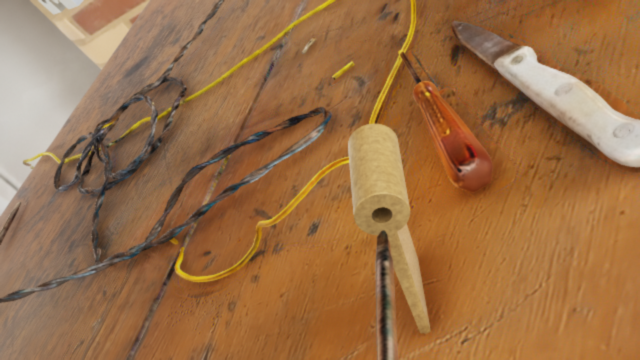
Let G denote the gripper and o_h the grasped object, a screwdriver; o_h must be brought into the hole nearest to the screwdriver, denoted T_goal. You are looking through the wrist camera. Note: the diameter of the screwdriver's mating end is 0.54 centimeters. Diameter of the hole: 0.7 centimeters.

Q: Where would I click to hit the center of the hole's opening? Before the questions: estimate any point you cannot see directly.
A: (382, 215)
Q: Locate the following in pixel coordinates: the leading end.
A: (383, 231)
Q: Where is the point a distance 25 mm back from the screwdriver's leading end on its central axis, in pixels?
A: (384, 278)
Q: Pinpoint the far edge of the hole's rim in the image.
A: (383, 222)
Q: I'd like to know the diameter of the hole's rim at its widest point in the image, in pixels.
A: 21
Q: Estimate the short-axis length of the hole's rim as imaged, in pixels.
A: 16
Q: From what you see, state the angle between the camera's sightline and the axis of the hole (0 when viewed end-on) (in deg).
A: 42
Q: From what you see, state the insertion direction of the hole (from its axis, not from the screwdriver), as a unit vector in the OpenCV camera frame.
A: [-0.02, -0.63, 0.78]
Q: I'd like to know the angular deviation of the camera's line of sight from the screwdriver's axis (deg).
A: 33
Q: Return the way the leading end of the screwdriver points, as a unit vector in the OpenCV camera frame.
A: [0.06, -0.49, 0.87]
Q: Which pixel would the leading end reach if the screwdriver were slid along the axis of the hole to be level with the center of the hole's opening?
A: (381, 215)
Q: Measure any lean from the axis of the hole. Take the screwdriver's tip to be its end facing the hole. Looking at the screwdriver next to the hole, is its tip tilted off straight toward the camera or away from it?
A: Its tip is tilted off away from the camera.
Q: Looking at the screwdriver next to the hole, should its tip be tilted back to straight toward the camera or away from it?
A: Its tip should be tilted back toward the camera.
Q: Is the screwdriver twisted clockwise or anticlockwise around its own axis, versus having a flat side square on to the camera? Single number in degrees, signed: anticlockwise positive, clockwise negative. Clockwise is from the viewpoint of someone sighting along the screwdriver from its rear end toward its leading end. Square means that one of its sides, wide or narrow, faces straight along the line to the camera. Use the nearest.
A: +14
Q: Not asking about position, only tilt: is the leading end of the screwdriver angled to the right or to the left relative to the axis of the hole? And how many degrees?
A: 3° right
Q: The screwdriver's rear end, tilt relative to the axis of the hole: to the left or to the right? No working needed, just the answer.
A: Left
